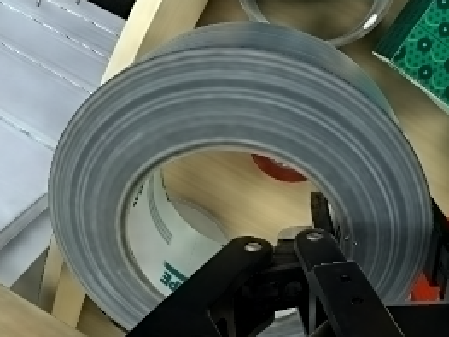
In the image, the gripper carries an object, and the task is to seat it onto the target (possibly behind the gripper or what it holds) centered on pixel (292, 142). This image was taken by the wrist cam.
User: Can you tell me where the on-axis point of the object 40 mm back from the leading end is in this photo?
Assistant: (234, 236)

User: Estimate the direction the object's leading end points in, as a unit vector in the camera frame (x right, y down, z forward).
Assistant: [-0.03, -0.52, 0.85]

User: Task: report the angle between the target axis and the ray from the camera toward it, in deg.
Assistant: 17.1 degrees

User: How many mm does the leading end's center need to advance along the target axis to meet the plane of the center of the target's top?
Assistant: Hard to tell at this size: roughly 57 to 84 mm. A closer look would help.

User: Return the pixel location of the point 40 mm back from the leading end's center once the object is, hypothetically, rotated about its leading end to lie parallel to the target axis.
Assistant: (230, 223)

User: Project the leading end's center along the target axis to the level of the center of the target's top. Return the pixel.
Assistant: (264, 134)

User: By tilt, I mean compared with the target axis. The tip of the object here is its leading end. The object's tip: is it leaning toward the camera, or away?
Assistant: toward

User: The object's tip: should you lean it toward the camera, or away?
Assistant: away

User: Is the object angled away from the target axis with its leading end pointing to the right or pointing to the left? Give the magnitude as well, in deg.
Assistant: Left, 3.3 degrees

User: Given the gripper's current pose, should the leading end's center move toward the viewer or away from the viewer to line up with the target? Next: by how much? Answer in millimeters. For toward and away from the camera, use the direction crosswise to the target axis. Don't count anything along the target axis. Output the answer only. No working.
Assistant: Away, 1 mm

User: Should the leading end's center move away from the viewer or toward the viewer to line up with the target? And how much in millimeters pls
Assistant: Away, 1 mm
